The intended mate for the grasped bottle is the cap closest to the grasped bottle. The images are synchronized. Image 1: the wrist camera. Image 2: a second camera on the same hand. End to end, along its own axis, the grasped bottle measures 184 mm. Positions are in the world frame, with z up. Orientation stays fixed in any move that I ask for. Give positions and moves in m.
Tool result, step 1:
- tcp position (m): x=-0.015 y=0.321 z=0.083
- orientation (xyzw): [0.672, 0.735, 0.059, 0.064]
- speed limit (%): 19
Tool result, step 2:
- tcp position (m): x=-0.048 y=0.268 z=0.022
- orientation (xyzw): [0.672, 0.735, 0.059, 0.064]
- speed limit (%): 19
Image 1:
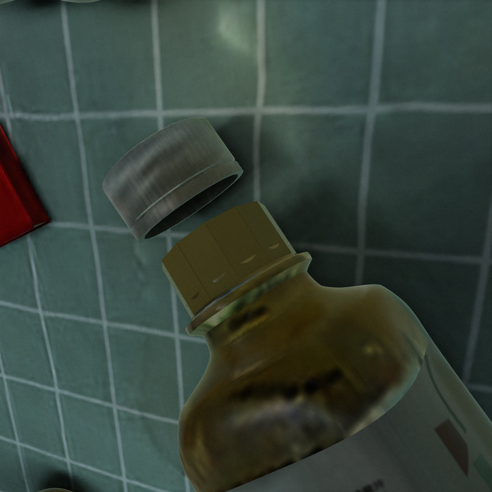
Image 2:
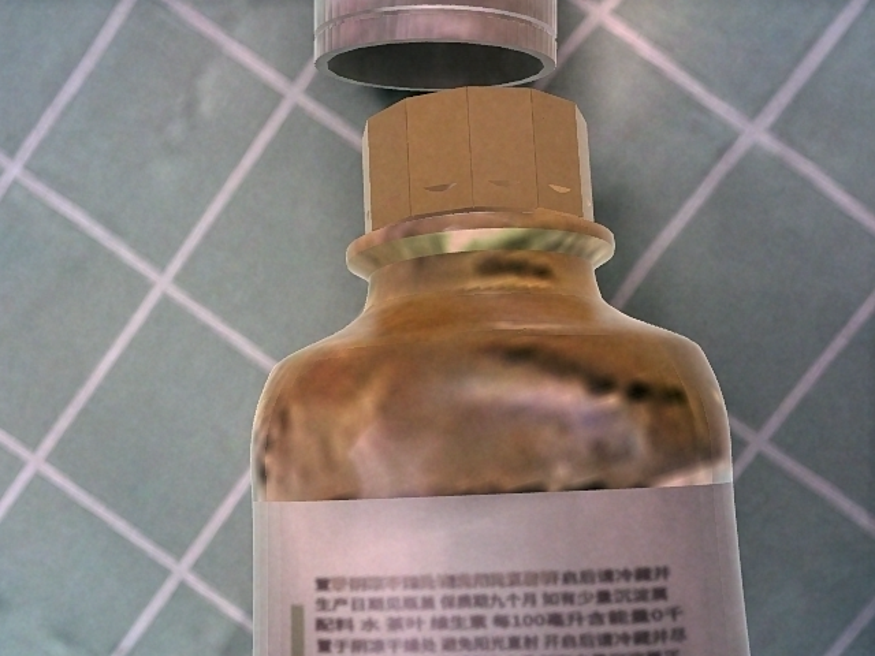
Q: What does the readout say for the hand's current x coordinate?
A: -0.048
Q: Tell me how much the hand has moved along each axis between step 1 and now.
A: x=-0.033 y=-0.053 z=-0.061
